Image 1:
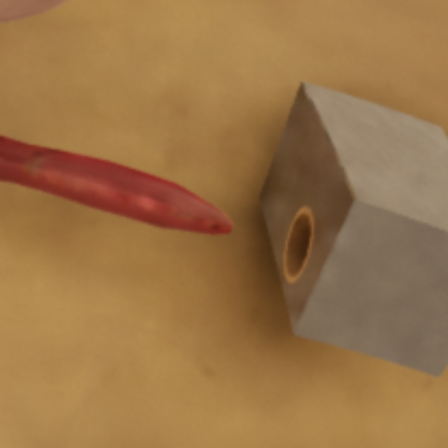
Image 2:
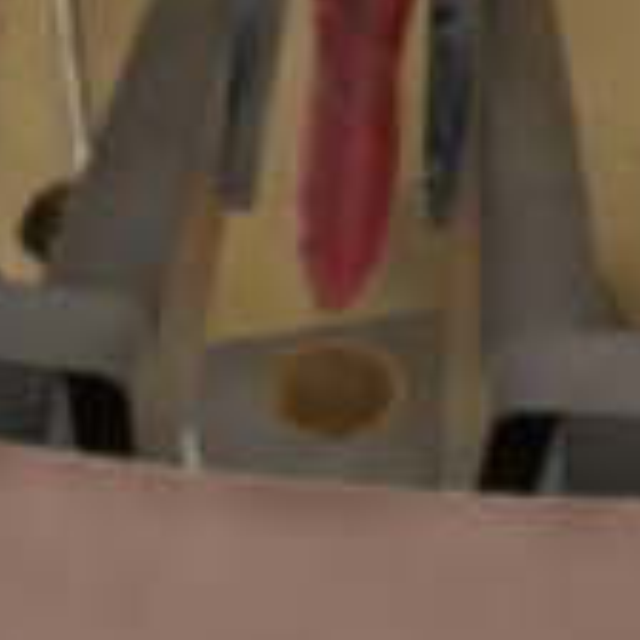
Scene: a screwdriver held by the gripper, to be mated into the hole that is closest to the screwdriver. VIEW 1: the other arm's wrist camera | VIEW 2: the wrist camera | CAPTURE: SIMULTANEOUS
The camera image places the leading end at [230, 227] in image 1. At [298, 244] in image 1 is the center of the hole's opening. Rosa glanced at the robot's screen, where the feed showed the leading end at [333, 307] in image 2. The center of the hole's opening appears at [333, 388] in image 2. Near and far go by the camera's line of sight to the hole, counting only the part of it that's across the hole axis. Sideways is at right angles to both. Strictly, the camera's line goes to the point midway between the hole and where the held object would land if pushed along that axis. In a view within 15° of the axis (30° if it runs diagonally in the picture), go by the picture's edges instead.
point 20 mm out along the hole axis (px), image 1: [223, 227]
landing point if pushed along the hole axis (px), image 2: [334, 388]
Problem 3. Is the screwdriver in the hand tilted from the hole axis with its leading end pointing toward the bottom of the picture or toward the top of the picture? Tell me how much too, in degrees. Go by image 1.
10 deg down
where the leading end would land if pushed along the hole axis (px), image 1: [298, 244]
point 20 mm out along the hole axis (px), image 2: [331, 299]
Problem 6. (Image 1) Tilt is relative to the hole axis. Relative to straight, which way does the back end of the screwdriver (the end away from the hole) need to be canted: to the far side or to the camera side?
Far side
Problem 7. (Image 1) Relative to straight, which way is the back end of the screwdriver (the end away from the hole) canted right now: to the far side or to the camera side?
Camera side
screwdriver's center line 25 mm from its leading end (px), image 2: [342, 200]
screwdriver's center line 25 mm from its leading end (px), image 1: [138, 195]
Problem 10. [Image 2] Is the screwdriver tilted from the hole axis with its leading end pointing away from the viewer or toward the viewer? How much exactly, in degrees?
10 deg away
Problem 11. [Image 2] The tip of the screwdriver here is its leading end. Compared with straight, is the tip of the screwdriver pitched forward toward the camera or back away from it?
The tip is pitched back away from the camera.
